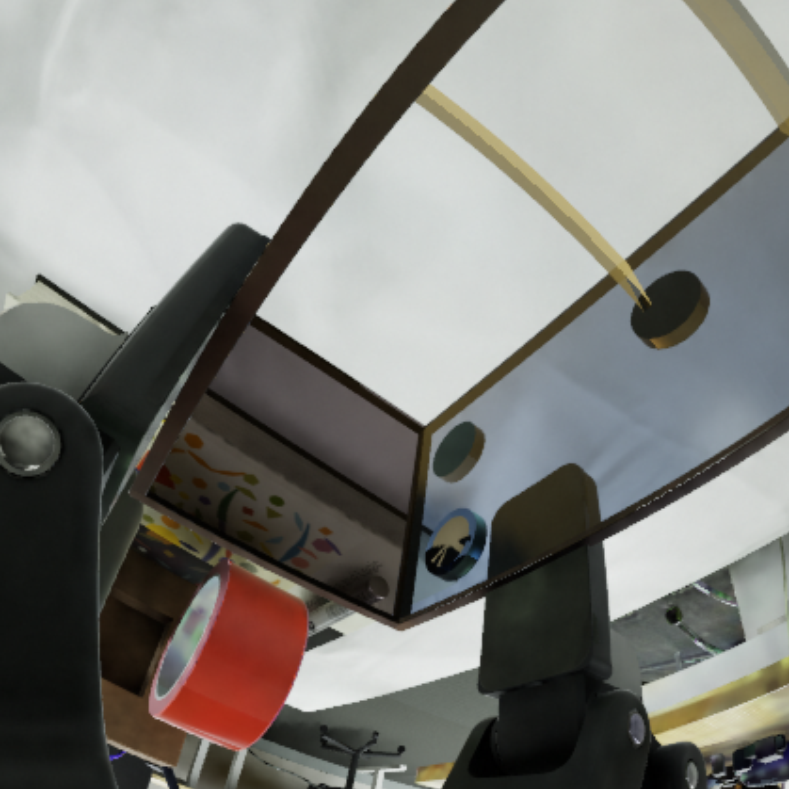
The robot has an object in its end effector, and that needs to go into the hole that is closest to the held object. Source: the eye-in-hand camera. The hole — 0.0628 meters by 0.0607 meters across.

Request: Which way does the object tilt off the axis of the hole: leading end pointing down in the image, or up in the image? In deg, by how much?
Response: Up, 1°
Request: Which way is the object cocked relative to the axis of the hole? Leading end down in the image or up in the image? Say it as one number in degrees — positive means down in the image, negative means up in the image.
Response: -1
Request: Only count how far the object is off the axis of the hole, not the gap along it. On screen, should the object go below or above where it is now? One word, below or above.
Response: above
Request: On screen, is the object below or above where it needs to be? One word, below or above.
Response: below
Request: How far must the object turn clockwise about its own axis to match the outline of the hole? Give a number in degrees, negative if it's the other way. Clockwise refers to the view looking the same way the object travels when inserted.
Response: 1
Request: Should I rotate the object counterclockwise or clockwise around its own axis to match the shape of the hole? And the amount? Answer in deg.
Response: Clockwise, 1°
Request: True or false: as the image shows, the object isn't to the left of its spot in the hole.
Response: False
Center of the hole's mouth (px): (115, 635)
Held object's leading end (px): (309, 459)
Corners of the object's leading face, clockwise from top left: (238, 313), (426, 436), (400, 632), (127, 494)
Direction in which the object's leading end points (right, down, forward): [-0.57, 0.51, 0.64]
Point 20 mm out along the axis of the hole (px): (121, 629)
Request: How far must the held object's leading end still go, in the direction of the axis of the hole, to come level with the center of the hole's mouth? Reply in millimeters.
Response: Unclear at this size: probably 239 to 275 mm. A closer look would settle it.
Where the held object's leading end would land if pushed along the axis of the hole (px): (106, 659)
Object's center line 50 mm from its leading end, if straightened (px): (468, 307)
